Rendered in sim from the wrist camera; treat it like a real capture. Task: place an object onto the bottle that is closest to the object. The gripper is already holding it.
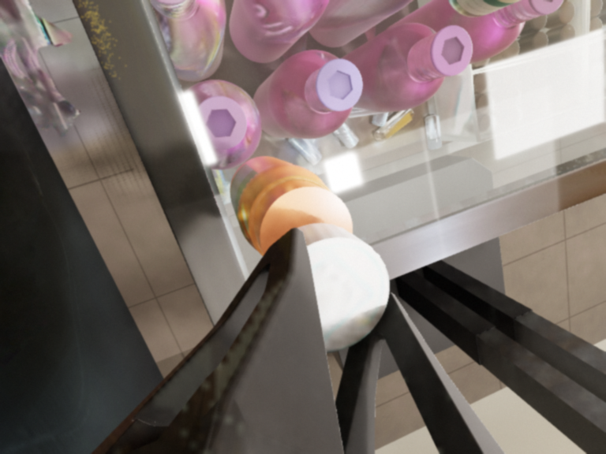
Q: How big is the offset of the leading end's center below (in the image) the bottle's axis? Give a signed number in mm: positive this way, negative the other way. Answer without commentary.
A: 12.5
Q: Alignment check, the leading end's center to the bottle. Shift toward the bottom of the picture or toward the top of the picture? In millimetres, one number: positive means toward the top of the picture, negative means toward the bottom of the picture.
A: 12.5
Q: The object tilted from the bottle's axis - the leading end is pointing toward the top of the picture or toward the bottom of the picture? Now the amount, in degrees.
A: Up, 0.1°
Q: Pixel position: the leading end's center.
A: (315, 275)
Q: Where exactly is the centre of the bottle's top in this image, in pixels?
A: (307, 234)
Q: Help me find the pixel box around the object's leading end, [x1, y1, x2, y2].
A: [260, 222, 365, 325]
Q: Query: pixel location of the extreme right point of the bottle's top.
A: (353, 231)
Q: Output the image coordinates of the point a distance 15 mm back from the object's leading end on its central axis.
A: (328, 292)
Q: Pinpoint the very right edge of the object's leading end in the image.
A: (366, 270)
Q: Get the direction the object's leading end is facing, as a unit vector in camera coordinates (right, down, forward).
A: [-0.26, -0.25, 0.93]
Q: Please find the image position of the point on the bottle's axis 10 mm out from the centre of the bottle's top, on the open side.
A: (314, 241)
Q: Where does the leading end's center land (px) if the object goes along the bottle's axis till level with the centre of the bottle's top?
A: (306, 263)
